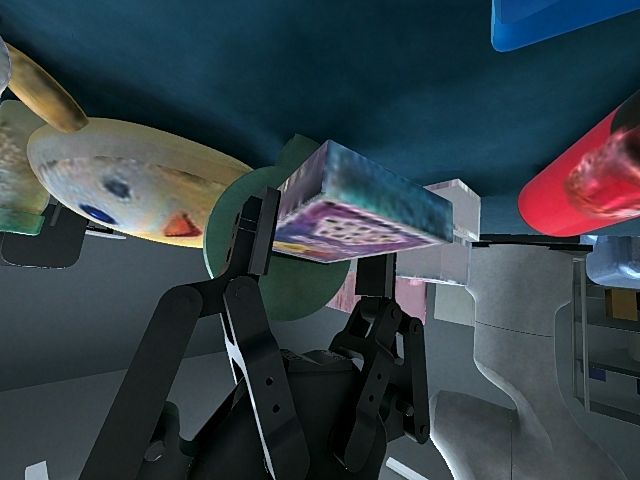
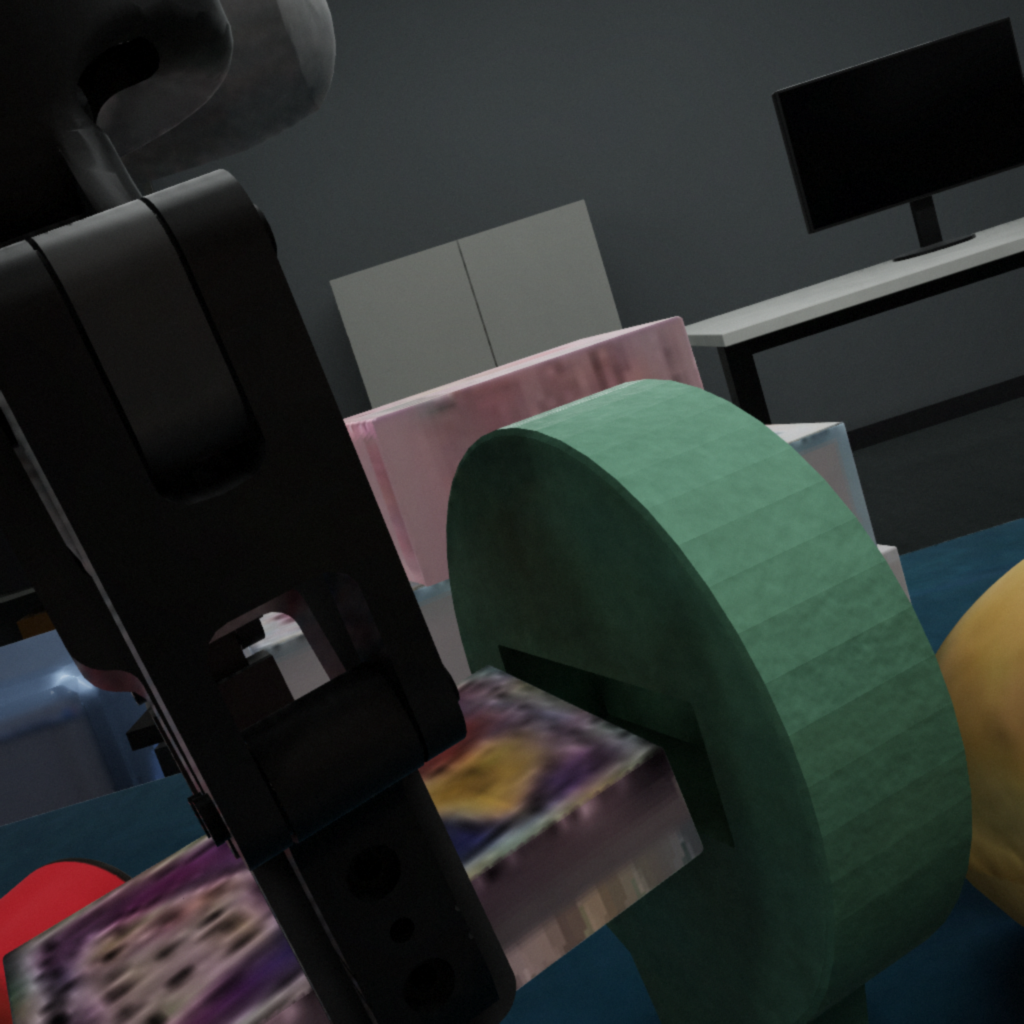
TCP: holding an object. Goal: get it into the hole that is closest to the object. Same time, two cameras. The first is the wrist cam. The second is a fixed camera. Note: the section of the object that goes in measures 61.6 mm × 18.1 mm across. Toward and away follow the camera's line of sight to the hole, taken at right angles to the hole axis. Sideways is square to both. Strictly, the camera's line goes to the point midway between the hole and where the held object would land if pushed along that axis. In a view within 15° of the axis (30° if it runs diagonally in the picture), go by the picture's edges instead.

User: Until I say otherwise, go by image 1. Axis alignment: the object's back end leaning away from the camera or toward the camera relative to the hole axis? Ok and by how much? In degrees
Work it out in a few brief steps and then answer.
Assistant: If it were straight, the object would be seen about 23° from end-on
It's seen about 26° from end-on
Its back end leans 26 - 23 = 3° away from the camera, so its leading end points toward the camera
So: away, 3°
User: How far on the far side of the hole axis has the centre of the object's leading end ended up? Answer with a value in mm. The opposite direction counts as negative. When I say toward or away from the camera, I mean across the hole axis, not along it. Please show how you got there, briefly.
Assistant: Image 1: leading end at [290, 241], hole at [291, 242]
Image 2: leading end at [586, 741], hole at [598, 731]
Let g be the gap along the axis, d the offset away from image 1's camera, and s the offset downward in image 1
s ≈ -0.3 mm
In image 1 it looks -0.8 mm out along the axis: 0.39 g + 0.92 d = -0.8
In image 2 it looks 2.7 mm out along the axis: 0.92 g + 0.39 d - 0.03 s = 2.7
Solving: g = 4.0 mm, d = -2.6 mm
So: -2.6
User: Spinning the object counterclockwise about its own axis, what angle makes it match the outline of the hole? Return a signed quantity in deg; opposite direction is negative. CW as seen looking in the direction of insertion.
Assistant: 3
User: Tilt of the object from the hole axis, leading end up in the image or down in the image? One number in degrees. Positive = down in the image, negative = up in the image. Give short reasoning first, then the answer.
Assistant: Leading end at [290, 241]
50 mm back along its center line: [330, 225]
If it were straight, that would be at [329, 236]
The difference has a component of 10.2 px up in the image
At about 1.98 px/mm, that's 10.2 / 1.98 = 5.2 mm
Its back end leans asin(5.2 / 50) = 6° that way, so its leading end points down in the image
So: 6
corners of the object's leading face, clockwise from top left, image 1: [249, 216], [328, 240], [325, 263], [243, 244]
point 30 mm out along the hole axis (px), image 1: [311, 239]
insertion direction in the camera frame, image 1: [-0.50, 0.06, 0.86]
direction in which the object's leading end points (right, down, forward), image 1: [-0.52, 0.17, 0.84]
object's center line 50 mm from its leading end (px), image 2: [325, 913]
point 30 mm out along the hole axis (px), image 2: [446, 809]
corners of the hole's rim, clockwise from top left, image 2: [496, 644], [691, 702], [736, 849], [532, 752]
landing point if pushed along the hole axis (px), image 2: [605, 731]
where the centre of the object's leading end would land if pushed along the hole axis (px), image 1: [288, 242]
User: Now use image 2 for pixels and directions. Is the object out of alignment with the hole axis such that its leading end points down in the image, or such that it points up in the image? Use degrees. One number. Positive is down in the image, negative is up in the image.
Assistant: -6
